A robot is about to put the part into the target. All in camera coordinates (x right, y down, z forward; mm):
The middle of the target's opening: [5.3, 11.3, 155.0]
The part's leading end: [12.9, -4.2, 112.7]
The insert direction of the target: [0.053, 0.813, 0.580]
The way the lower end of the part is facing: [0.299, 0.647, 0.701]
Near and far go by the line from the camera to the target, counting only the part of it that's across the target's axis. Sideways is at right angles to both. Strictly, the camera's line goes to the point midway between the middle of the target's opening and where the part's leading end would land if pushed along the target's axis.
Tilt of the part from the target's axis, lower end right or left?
Right
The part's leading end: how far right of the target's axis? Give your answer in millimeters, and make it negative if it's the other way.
10.7
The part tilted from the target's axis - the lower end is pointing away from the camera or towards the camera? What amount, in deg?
Away, 12°
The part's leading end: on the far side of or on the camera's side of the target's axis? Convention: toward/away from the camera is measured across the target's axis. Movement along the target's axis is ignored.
Camera's side
